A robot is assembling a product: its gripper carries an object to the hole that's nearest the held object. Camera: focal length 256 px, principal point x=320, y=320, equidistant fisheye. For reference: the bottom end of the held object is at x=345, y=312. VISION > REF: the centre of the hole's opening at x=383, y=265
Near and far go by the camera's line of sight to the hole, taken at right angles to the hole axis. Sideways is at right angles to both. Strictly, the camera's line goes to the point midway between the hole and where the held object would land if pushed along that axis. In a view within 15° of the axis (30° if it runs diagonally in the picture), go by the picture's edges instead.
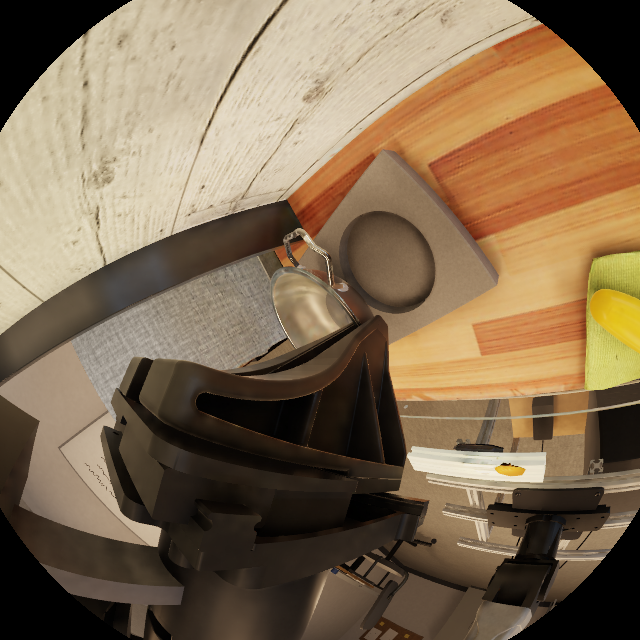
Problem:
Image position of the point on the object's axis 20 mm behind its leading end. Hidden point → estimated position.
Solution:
x=325, y=327
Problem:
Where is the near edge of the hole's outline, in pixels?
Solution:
x=422, y=234
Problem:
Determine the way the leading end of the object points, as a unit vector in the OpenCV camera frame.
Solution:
[0.71, -0.53, 0.47]
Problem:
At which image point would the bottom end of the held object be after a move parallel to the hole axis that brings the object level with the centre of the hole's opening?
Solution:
x=368, y=293
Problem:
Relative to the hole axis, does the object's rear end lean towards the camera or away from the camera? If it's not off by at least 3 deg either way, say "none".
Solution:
away
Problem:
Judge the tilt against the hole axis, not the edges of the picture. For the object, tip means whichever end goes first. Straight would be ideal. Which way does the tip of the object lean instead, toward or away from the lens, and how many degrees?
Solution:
Toward the lens, 10°
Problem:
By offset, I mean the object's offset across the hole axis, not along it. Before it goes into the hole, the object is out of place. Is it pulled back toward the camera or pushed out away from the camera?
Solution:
Pushed out
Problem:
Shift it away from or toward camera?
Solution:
Toward
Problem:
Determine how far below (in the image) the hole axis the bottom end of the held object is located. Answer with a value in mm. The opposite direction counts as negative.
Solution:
10.7
